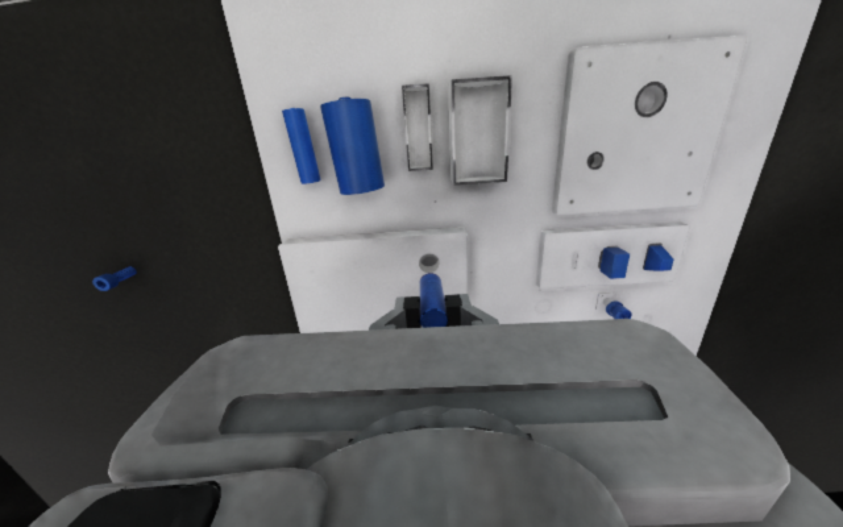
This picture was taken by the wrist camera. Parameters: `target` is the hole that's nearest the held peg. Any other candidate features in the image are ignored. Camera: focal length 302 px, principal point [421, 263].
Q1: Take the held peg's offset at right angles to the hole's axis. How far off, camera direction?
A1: 2.1 mm too far from the camera.
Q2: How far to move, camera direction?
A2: 2.1 mm toward the camera.
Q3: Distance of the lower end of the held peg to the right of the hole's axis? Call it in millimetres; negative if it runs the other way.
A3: -0.3
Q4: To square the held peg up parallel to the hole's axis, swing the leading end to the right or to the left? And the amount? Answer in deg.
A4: 0°
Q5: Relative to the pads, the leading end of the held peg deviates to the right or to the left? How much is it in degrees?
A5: 1° left
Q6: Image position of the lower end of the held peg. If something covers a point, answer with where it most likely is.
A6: [430, 282]
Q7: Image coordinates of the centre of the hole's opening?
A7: [429, 263]
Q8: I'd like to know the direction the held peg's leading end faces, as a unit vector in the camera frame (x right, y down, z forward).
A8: [-0.01, -0.37, 0.93]
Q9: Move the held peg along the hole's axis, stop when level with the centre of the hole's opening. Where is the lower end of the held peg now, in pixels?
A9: [429, 265]
